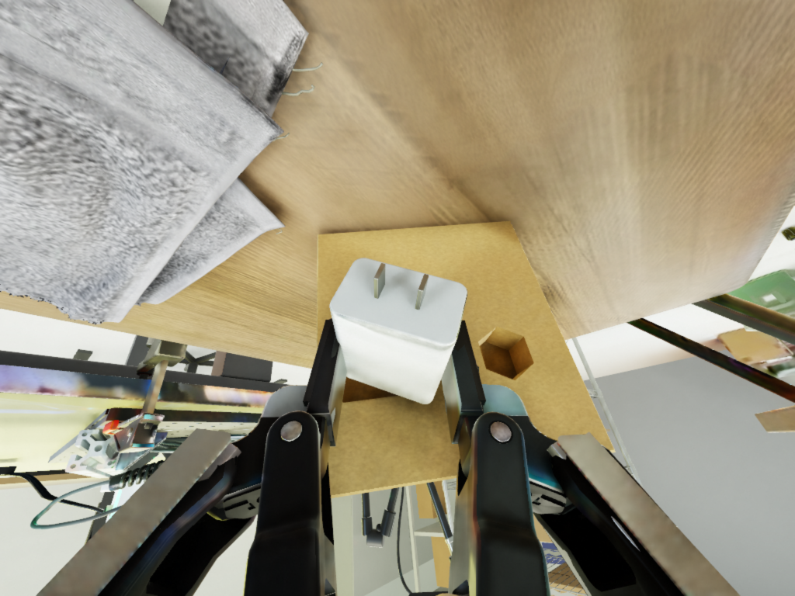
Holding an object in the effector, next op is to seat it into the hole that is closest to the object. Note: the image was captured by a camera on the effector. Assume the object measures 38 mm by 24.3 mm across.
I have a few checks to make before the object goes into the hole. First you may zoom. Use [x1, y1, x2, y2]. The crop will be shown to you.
[290, 210, 510, 430]
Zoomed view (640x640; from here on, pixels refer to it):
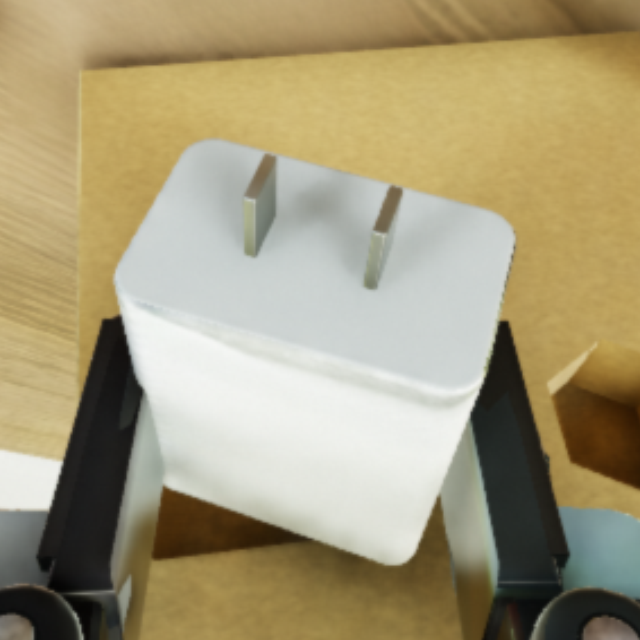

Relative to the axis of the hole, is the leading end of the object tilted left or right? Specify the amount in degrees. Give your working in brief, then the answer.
Leading end at (303, 451)
50 mm back along its center line: (316, 238)
If it were straight, that would be at (319, 289)
The difference has a component of 2.7 px left
At about 10.38 px/mm, that's 2.7 / 10.38 = 0.3 mm
Its back end leans asin(0.3 / 50) = 0° that way
So: 0 deg

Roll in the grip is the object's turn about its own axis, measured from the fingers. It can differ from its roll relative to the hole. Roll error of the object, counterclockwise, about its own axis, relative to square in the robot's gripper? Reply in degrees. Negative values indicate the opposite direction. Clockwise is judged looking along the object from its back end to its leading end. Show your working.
Across its leading end, its midline runs from (184, 411) to (429, 493)
Square in the fingers, that would run from (173, 449) to (432, 453)
So it's rolled about 18° clockwise
So: -18

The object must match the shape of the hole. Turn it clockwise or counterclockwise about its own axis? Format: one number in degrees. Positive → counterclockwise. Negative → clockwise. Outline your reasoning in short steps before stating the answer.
Across its leading end, its midline runs from (184, 411) to (429, 493)
Matched to the hole, that would run from (172, 466) to (429, 436)
So it's rolled about 27° clockwise
So: 27

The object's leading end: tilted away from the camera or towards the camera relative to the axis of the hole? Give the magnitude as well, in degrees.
Towards, 7 deg

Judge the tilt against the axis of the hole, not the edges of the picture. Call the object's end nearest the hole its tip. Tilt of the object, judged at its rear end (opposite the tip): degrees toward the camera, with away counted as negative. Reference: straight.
-7°

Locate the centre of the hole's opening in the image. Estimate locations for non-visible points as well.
(263, 456)

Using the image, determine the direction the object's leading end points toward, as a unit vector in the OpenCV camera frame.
[-0.03, 0.61, 0.79]

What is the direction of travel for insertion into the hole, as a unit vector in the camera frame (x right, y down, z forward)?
[-0.04, 0.51, 0.86]

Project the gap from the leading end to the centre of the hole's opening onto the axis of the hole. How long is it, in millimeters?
4.6 mm

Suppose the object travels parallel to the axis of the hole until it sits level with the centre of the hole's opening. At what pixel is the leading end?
(302, 460)

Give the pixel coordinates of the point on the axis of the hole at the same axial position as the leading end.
(263, 447)
